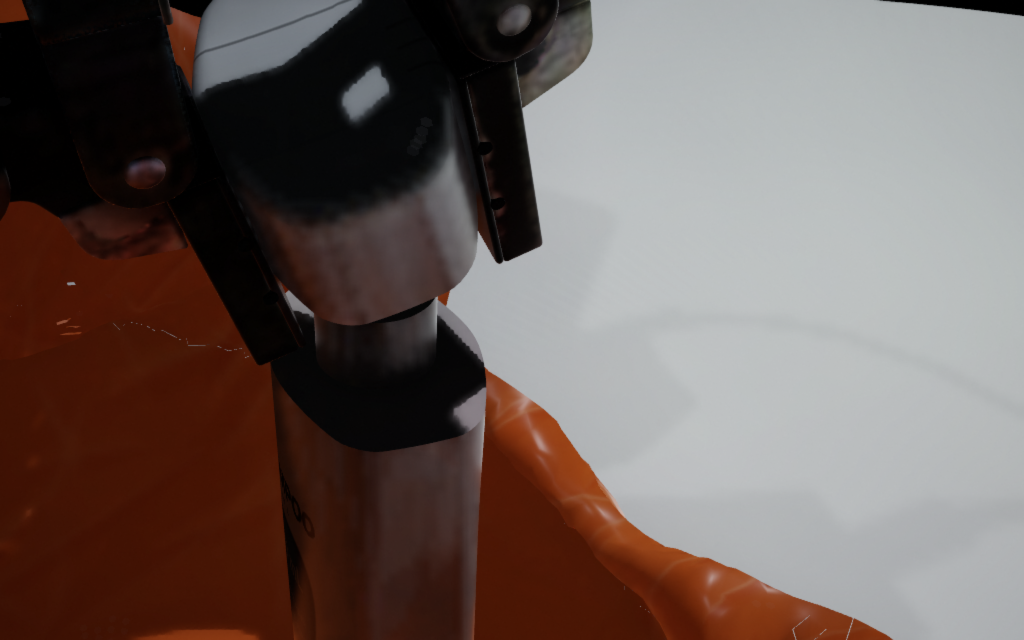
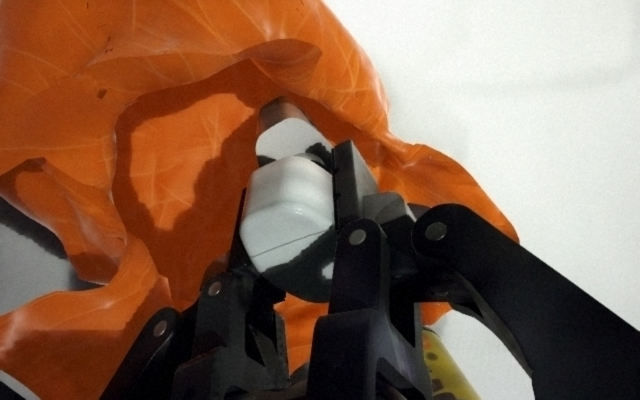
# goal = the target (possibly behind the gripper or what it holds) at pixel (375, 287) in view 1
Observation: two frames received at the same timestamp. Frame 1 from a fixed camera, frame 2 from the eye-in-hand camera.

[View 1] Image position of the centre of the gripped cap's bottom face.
[354, 186]
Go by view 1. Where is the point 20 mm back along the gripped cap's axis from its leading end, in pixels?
[316, 78]
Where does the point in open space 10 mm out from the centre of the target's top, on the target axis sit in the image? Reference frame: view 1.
[374, 227]
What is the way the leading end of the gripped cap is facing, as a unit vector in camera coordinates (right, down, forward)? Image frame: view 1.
[0.12, 0.56, 0.82]
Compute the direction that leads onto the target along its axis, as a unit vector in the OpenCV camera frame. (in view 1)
[-0.06, 0.83, 0.55]
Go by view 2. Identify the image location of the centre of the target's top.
[307, 183]
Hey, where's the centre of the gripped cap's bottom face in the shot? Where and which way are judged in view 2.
[307, 211]
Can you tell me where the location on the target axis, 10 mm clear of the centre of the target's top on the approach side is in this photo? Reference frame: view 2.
[310, 192]
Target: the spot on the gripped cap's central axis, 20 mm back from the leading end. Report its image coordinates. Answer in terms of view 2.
[306, 260]
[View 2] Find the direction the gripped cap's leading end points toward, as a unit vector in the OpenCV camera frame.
[-0.01, -0.68, 0.73]
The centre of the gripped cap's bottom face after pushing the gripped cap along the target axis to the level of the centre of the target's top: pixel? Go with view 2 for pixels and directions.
[302, 193]
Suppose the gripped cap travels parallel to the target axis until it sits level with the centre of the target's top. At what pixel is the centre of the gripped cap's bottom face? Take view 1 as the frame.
[357, 299]
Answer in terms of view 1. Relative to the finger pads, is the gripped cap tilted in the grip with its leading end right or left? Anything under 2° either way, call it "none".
none
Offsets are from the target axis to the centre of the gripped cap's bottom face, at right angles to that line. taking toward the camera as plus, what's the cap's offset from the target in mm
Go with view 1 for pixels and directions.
+3 mm
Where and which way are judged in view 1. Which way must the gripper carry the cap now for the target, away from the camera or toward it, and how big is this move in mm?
Away from the camera, 3 mm.
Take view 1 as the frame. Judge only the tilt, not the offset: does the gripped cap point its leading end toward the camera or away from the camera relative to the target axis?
Away
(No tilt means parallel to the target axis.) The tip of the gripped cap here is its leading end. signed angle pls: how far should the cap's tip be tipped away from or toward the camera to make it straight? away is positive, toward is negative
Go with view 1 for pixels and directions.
-21°
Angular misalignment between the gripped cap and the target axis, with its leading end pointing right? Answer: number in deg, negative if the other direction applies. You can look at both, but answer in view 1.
12
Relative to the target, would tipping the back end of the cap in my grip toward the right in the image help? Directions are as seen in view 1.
Yes
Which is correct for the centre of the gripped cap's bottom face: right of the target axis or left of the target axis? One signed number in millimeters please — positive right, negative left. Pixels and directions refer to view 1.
-3
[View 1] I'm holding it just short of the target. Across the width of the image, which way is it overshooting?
To the left.
